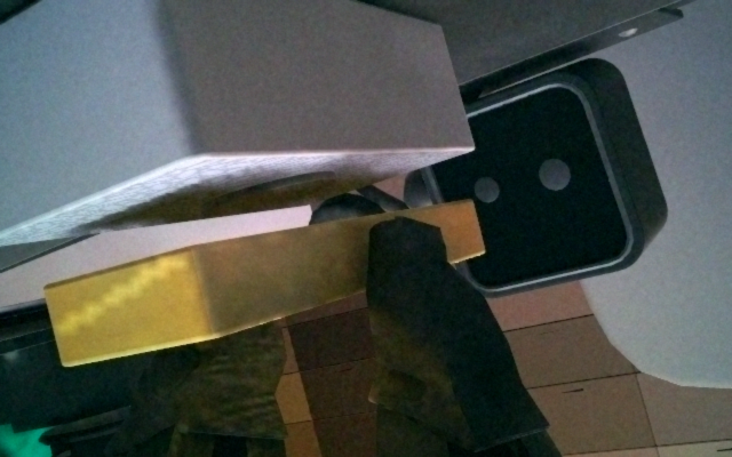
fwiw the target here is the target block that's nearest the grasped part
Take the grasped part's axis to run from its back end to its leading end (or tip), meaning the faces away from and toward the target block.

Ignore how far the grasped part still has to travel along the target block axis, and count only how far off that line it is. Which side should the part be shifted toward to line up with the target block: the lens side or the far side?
the lens side
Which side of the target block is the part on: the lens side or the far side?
the far side
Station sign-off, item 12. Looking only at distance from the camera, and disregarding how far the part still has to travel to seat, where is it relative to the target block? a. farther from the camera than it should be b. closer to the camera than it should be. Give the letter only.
a
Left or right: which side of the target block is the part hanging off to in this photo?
right
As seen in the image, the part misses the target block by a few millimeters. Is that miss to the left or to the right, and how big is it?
To the right, 3 mm
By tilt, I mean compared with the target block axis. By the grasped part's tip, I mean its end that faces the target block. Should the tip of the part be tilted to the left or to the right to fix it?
The tip should be tilted to the left.
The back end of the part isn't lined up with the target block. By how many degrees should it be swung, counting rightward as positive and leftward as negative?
+2°
